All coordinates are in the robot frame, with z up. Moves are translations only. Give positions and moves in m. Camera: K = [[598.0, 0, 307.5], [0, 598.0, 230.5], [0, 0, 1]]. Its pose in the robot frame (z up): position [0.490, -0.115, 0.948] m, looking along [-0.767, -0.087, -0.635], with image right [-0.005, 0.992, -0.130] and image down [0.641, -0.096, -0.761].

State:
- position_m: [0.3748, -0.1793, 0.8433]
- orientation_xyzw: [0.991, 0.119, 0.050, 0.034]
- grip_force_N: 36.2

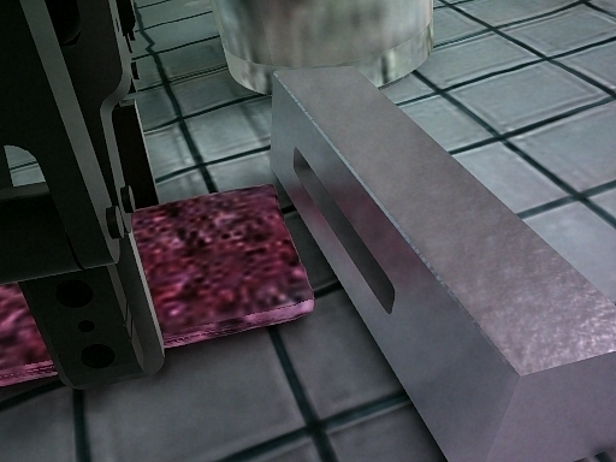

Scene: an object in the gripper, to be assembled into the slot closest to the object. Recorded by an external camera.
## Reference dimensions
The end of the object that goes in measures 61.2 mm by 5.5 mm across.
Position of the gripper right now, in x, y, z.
[0.3748, -0.1793, 0.8433]

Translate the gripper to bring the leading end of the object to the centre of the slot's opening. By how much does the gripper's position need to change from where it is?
[0.0111, 0.0127, 0.0142]

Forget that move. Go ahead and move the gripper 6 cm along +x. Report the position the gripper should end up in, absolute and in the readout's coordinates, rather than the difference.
[0.4348, -0.1793, 0.8433]
